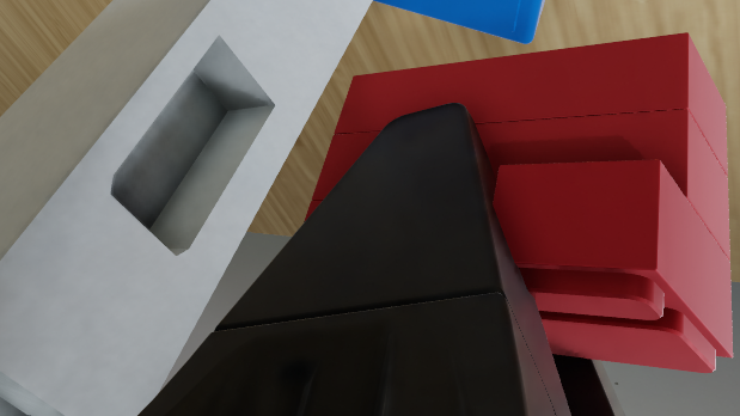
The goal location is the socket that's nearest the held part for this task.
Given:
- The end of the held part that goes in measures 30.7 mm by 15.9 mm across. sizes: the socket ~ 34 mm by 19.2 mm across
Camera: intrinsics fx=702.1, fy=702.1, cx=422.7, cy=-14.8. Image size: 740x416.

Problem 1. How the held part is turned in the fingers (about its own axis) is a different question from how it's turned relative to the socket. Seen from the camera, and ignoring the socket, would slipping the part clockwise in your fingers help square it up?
Yes
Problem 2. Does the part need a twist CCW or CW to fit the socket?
It needs a 12° twist CW.
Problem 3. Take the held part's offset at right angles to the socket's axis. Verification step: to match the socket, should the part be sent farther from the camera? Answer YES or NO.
YES
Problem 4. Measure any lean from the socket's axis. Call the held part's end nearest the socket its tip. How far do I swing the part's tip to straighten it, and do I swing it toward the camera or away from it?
2°, toward the camera
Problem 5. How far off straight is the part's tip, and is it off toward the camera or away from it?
2°, away from the camera
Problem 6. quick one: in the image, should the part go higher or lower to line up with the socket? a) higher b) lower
a
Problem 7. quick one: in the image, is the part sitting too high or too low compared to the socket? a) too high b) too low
b
